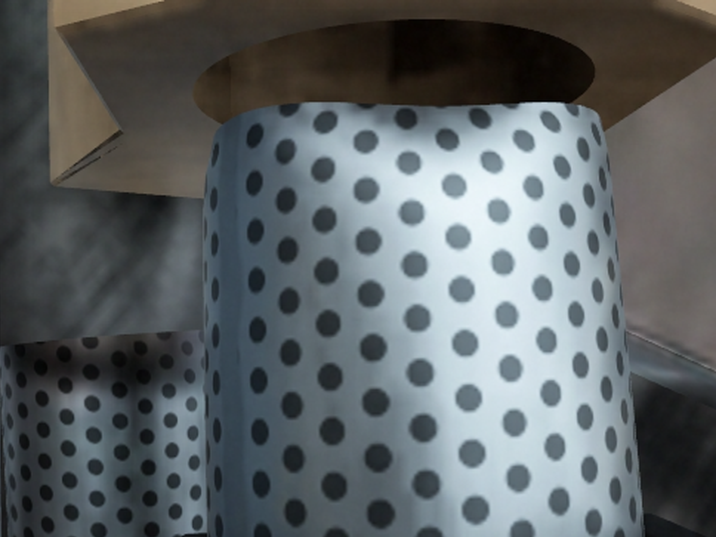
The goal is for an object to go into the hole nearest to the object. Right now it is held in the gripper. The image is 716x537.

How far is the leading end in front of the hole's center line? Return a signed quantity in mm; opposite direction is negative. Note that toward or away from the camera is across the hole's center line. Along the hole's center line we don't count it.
6.8
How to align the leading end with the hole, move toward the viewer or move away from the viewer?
away
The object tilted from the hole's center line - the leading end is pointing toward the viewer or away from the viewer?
away
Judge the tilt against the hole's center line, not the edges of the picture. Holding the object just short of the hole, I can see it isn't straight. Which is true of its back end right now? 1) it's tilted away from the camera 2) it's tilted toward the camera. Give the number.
2
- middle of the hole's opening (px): [392, 96]
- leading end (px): [402, 147]
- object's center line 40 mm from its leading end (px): [419, 468]
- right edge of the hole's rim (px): [590, 85]
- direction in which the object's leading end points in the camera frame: [-0.05, -0.99, 0.11]
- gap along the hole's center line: 8.7 mm
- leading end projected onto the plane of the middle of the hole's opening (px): [398, 80]
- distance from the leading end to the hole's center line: 6.8 mm
